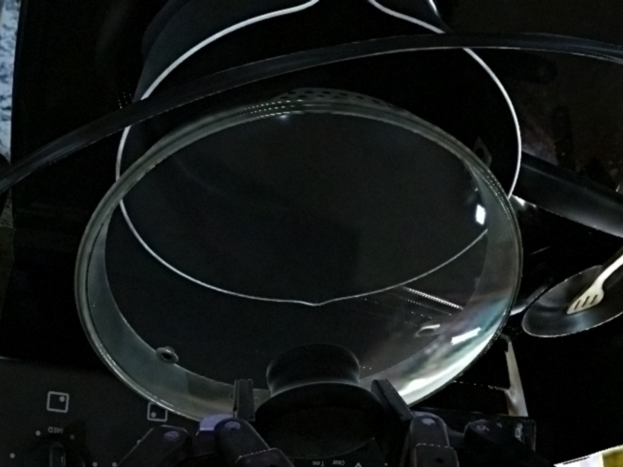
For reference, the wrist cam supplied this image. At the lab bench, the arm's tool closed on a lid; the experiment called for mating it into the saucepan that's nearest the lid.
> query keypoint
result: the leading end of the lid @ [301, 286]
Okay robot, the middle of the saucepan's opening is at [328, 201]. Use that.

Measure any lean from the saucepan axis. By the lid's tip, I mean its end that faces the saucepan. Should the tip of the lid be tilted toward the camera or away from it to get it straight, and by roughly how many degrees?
Toward the camera, 15°
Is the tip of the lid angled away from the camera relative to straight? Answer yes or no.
yes
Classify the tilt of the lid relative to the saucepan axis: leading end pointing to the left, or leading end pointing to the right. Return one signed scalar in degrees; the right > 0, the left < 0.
-1
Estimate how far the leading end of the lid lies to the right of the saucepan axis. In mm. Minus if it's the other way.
-20.5
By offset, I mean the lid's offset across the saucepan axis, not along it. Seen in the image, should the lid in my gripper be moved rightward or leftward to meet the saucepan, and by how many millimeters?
Rightward, 20.5 mm
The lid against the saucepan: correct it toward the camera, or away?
toward the camera
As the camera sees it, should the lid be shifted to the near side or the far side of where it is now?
the near side
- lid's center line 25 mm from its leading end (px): [307, 324]
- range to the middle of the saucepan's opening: 20.8 cm
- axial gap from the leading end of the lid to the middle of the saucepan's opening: 35.6 mm
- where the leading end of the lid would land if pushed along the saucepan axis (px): [293, 231]
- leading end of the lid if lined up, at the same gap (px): [340, 258]
